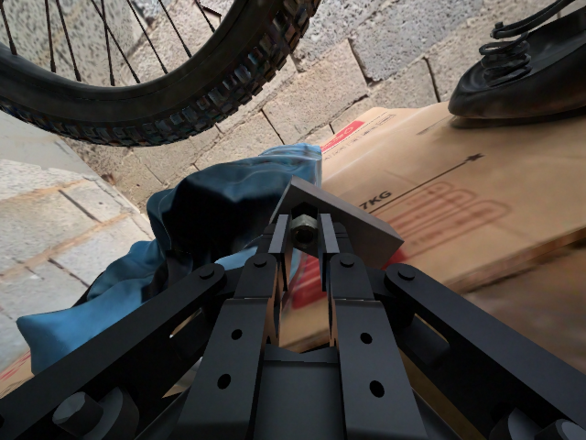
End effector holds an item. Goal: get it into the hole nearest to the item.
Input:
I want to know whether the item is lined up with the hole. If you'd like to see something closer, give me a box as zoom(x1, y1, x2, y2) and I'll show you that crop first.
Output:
zoom(260, 160, 360, 260)
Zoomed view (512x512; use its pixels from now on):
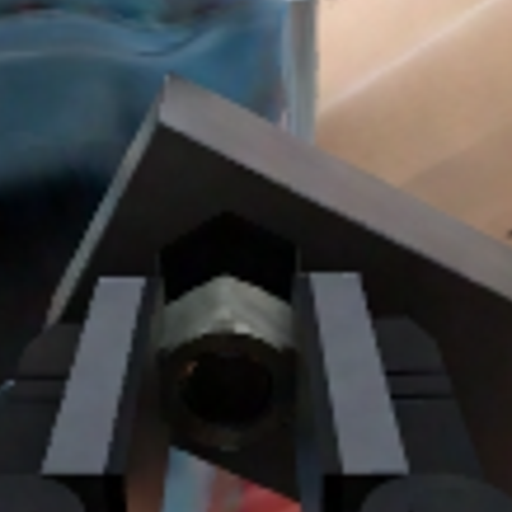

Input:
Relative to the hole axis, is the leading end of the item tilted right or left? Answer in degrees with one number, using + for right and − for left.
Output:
1

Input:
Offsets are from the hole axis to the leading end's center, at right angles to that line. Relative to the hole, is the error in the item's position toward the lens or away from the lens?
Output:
Away from the lens

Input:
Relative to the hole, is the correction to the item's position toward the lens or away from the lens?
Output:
Toward the lens
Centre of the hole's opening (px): (228, 287)
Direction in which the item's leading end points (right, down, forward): [0.05, -0.48, 0.87]
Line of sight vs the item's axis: 31°
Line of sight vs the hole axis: 24°
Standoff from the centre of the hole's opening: 0.98 cm
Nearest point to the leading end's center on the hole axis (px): (229, 322)
